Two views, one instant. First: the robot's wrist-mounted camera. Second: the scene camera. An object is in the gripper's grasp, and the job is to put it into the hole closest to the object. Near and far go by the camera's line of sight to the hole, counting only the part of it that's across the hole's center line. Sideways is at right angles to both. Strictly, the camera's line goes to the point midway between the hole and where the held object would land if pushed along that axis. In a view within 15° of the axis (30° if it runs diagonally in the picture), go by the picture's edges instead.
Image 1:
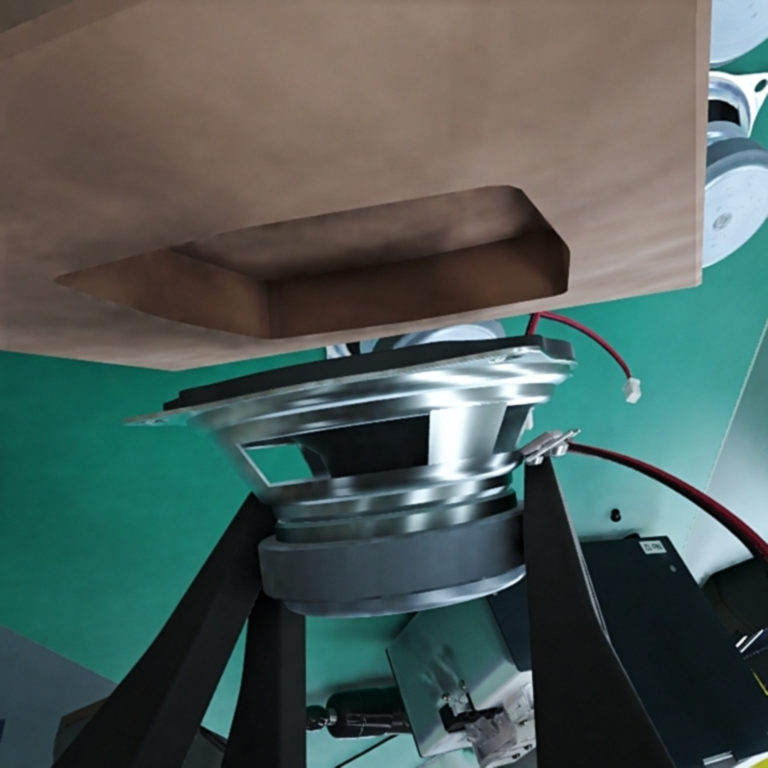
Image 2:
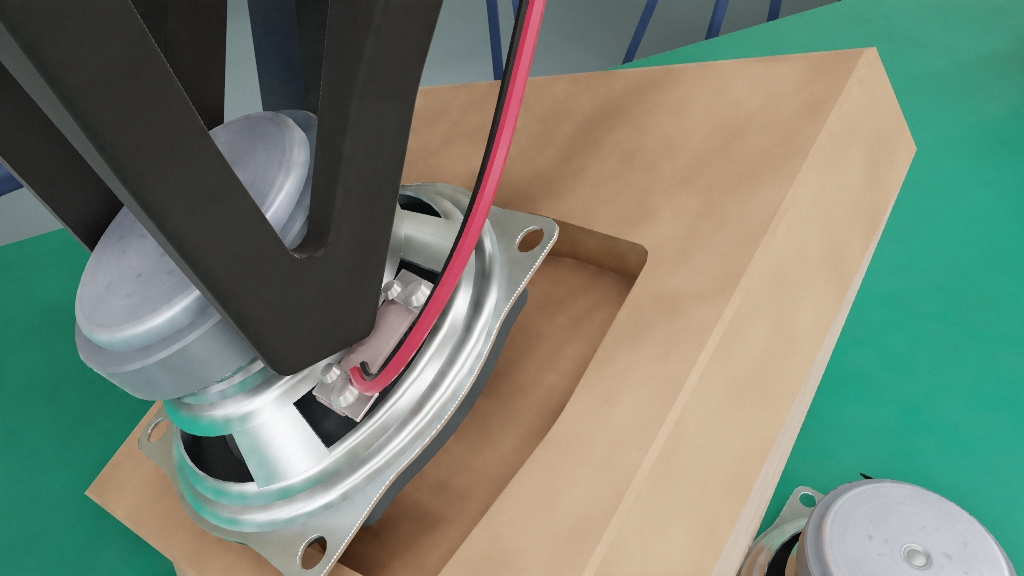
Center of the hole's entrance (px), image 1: (349, 288)
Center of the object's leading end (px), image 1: (376, 378)
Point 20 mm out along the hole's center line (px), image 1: (360, 408)
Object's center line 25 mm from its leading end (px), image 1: (397, 524)
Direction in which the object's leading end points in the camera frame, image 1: [-0.14, -0.99, 0.10]
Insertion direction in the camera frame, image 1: [-0.09, -0.99, 0.11]
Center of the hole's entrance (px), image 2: (421, 365)
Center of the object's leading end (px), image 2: (342, 353)
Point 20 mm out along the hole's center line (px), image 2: (348, 295)
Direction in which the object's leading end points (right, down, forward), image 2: [0.52, 0.58, 0.62]
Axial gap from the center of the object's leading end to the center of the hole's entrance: 14.5 mm
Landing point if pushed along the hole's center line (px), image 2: (396, 401)
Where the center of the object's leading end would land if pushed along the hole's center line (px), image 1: (369, 296)

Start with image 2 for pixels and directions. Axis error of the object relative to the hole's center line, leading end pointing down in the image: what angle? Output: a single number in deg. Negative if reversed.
-1

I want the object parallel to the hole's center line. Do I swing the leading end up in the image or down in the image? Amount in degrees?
1 degree down

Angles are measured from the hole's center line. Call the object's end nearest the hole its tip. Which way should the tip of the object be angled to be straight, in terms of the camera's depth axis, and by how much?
Toward the camera, 3°

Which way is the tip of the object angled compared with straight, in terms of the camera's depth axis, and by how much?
Away from the camera, 3°

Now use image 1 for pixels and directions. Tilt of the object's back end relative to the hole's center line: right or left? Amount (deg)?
3 degrees right

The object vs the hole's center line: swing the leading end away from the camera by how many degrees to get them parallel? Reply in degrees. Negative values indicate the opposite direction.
1

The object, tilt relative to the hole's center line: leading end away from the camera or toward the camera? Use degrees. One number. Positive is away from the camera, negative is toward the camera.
-1
